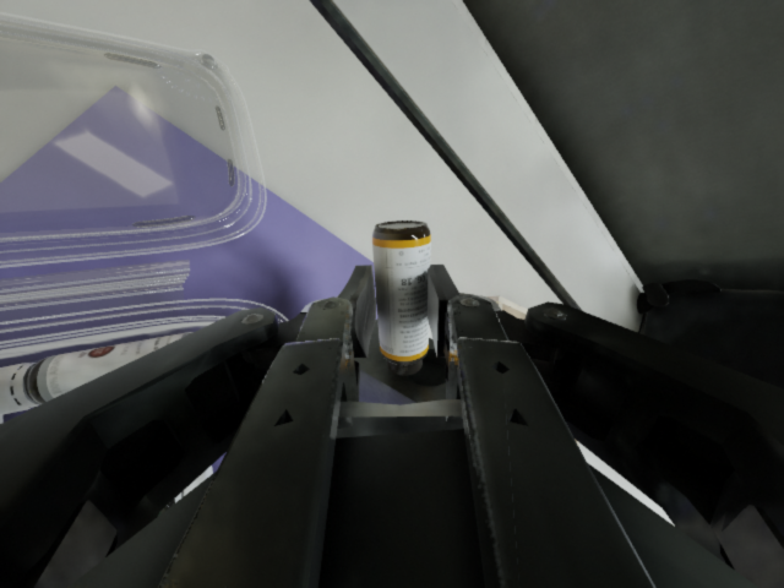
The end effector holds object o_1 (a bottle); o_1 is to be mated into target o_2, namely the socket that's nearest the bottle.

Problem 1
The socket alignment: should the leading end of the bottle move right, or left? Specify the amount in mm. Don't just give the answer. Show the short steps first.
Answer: Leading end at (404, 363), socket at (427, 365)
Gap along the axis ≈ 3.0 mm
Pushed straight in, it lands at (404, 367)
Its miss has a component of 22.9 px left
Scale that way ≈ 1.92 px/mm
Offset = 22.9 / 1.92 = 11.9 mm
=> right, 11.9 mm
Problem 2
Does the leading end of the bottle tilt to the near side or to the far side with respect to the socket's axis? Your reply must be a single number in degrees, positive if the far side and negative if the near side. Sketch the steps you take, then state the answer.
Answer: If it were straight, the bottle would be seen about 45° from end-on
It's seen about 51° from end-on
Its tail end leans 51 - 45 = 6° to the far side, so its leading end points to the near side
=> -6
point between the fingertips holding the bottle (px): (401, 286)
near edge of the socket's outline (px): (428, 386)
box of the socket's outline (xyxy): [402, 348, 453, 386]
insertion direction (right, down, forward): [0.05, 0.87, 0.49]
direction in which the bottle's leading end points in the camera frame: [0.04, 0.91, 0.41]
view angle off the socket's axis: 45°
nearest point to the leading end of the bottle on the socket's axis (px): (427, 361)
